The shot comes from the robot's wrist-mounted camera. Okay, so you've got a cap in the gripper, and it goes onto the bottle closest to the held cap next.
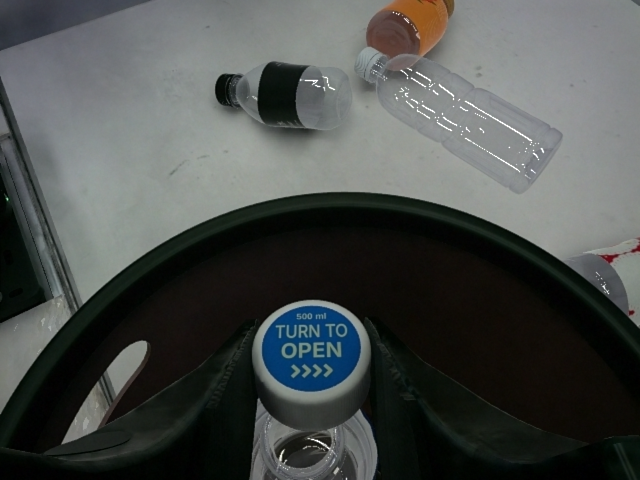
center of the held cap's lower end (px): [313, 375]
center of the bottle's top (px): [300, 432]
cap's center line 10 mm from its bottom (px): [311, 356]
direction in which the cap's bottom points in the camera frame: [0.02, 0.69, 0.72]
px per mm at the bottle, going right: 3.0
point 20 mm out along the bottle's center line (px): [298, 421]

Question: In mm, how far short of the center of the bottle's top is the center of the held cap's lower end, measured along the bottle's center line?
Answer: Can't tell exactly from nearly end-on: probably 28 to 47 mm. A side view would settle it.
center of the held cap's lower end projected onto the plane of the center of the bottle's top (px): [315, 408]

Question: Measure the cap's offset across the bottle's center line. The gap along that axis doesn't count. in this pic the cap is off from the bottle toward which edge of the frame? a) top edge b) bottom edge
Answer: a

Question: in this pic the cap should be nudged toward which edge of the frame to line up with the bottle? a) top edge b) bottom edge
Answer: b

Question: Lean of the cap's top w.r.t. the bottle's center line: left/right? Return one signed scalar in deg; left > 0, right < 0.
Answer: +1

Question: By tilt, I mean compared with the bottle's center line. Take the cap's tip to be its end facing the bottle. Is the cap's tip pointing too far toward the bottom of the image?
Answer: Yes

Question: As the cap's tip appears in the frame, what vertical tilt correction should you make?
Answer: Tip tilted up
